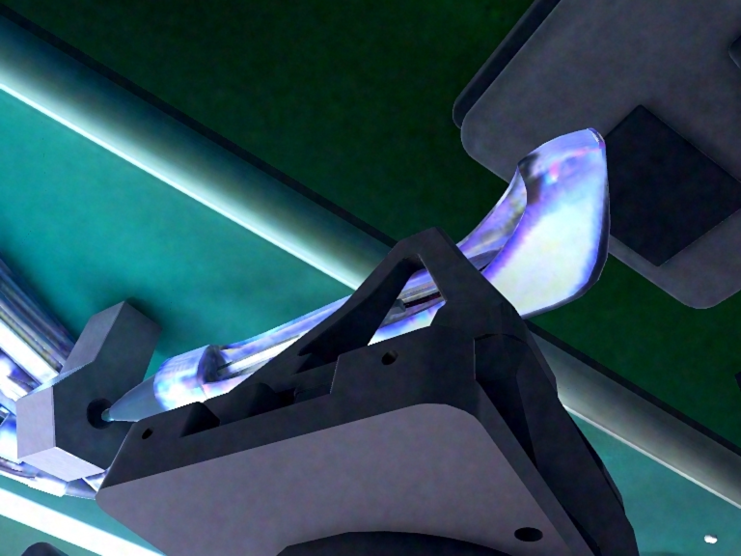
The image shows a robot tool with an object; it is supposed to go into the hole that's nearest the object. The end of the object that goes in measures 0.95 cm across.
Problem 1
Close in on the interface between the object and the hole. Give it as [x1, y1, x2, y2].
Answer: [40, 360, 160, 480]
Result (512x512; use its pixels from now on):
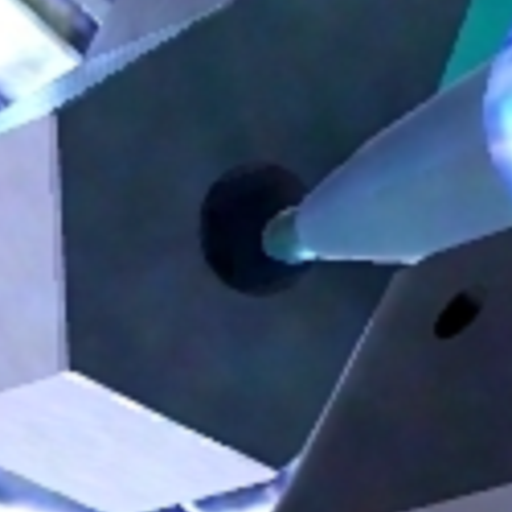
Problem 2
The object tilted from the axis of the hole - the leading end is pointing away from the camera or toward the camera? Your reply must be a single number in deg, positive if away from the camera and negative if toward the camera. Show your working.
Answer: If it were straight, the object would be seen about 35° from end-on
It's seen about 44° from end-on
Its tail end leans 44 - 35 = 9° away from the camera, so its leading end points toward the camera
=> -9
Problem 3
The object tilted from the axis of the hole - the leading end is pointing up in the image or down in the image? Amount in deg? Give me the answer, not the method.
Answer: down, 2 deg
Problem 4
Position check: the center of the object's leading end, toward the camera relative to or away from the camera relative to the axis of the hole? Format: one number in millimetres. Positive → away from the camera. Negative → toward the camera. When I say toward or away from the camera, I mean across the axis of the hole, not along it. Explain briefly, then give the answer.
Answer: Leading end at x=274, y=243, hole at x=261, y=228
Gap along the axis ≈ 1.0 mm
Pushed straight in, it lands at x=267, y=245
Its miss has a component of 1.3 px away from the camera
Scale that way ≈ 10.89 px/mm
Offset = 1.3 / 10.89 = 0.1 mm
=> 0.1
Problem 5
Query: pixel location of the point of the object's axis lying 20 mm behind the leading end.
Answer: x=451, y=173
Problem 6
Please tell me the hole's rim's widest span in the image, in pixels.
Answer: 135 px
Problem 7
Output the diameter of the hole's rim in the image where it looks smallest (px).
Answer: 120 px
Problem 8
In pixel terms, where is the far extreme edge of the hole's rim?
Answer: x=318, y=209
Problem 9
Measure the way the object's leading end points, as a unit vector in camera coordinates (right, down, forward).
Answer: [-0.87, 0.36, 0.33]
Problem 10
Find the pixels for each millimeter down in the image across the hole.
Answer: 12.0
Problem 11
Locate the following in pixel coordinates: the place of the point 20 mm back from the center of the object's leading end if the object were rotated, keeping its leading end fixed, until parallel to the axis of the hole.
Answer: x=428, y=191
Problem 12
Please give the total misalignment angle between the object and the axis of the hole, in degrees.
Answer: 8 deg
